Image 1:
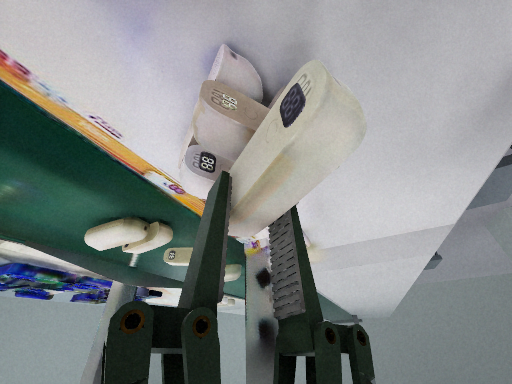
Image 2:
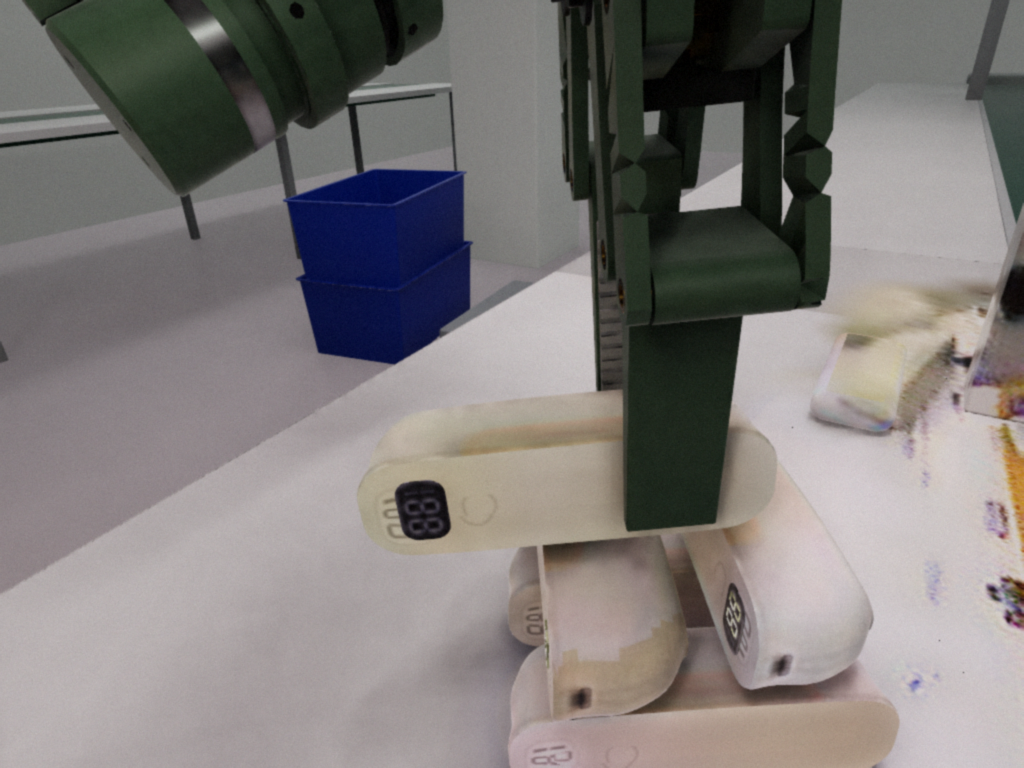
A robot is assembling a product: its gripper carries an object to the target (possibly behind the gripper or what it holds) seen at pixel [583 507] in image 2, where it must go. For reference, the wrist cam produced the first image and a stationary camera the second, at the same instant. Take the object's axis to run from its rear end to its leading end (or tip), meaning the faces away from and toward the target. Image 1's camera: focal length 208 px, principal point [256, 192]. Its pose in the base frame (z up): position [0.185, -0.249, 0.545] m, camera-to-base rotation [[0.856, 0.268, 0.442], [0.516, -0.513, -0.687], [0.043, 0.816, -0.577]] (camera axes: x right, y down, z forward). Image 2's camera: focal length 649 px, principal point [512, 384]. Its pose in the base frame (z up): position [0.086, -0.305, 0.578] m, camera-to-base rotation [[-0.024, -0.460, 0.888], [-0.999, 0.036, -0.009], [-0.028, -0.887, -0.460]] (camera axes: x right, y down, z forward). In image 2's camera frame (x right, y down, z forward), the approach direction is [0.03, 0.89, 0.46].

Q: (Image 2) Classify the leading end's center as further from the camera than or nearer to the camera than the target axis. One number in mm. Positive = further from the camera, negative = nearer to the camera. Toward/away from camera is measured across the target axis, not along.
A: -12.2
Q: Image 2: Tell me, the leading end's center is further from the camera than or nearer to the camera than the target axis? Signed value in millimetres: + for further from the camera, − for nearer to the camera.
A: -12.2
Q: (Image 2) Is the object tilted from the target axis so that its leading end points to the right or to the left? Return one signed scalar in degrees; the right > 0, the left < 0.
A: 4
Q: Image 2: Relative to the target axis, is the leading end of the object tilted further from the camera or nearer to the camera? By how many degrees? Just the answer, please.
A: 1° further
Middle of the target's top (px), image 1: [273, 159]
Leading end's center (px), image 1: [265, 154]
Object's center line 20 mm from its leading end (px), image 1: [269, 179]
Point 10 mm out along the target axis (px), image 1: [274, 170]
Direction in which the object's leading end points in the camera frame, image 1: [-0.07, -0.78, 0.62]
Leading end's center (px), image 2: [564, 512]
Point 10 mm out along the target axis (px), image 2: [583, 481]
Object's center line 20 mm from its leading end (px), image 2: [560, 456]
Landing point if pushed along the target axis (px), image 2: [564, 531]
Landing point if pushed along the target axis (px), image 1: [265, 146]
